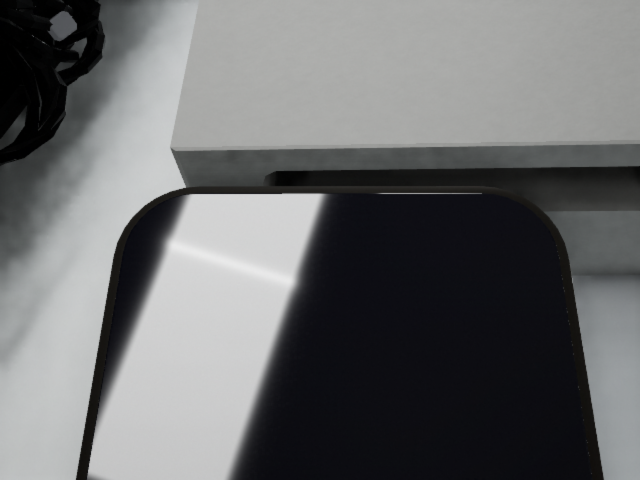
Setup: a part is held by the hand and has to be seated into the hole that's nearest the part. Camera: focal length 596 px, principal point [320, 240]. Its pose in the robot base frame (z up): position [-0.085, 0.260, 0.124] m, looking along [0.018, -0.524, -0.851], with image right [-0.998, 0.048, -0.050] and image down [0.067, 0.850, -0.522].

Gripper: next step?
Swing the part's tail end 8 deg toward the viewer, pivoting on its leading end. Move the part 22.6 mm to the right and 10.1 mm away from the viewer. Then guide it straight in.

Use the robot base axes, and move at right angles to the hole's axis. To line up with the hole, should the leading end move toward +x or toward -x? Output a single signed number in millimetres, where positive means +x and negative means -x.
-23.5

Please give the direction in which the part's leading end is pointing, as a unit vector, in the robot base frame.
[-0.07, -0.99, 0.14]

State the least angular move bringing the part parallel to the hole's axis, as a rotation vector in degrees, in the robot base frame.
[8, -1, 0]

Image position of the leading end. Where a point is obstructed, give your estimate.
[338, 194]

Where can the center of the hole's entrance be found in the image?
[467, 191]

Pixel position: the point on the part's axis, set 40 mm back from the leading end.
[336, 441]

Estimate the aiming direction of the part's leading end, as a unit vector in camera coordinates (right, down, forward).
[0.02, -0.92, 0.40]

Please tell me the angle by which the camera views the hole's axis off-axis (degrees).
55 deg

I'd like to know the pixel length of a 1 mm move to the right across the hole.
5.6

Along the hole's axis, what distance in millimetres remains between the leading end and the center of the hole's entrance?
5.9 mm

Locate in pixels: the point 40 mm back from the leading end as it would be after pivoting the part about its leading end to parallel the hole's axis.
[336, 434]

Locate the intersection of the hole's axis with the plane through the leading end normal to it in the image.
[470, 218]

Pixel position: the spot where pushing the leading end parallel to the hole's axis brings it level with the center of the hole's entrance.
[338, 167]
